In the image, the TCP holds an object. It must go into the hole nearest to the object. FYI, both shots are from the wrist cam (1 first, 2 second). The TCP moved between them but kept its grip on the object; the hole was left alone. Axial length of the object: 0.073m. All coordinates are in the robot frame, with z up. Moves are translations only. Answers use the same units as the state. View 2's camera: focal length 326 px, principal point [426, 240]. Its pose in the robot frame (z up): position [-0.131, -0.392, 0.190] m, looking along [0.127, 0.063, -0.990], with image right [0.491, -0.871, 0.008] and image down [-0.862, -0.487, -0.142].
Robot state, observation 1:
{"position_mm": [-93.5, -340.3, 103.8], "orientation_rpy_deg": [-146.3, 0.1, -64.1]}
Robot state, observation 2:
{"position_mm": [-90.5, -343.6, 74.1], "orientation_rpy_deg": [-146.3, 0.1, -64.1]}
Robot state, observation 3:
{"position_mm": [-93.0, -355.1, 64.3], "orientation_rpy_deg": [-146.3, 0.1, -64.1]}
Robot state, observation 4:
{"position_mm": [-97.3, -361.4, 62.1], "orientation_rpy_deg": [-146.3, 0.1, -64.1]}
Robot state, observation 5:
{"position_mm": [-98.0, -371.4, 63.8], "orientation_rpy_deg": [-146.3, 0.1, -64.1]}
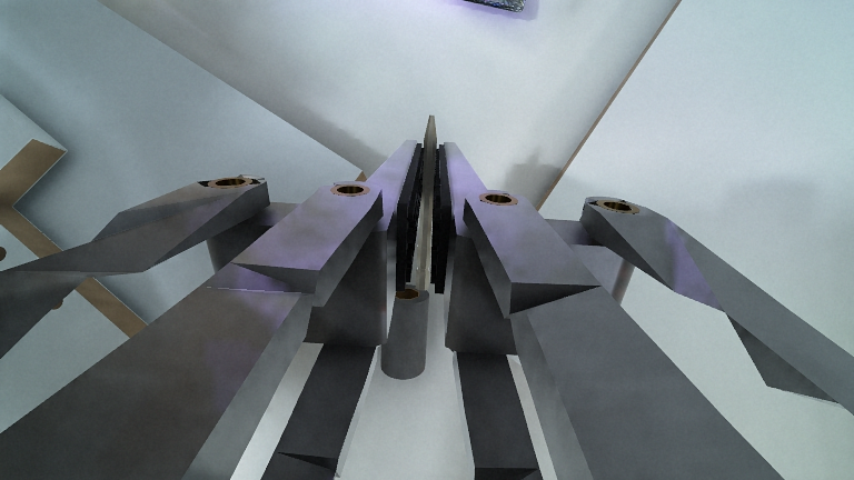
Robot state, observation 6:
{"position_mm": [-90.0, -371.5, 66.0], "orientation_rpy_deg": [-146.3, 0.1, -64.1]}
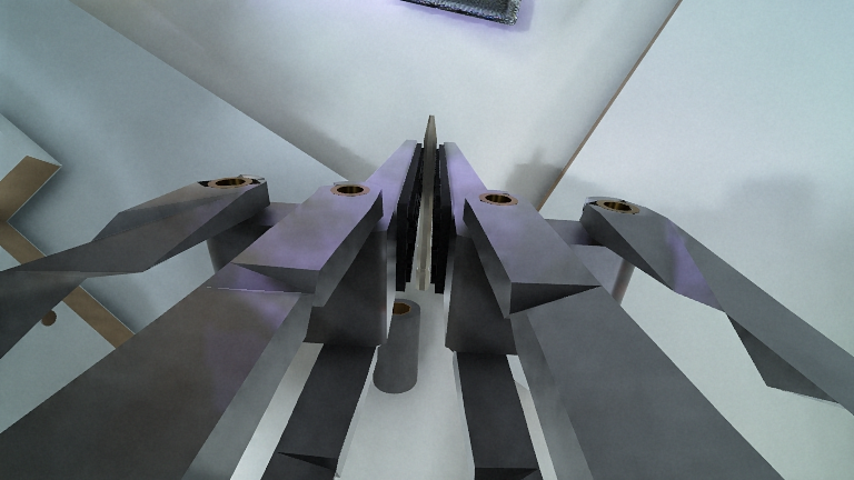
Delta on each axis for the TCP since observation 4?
[7.3, -10.1, 3.9]
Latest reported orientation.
[-146.3, 0.1, -64.1]
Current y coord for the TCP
-371.5
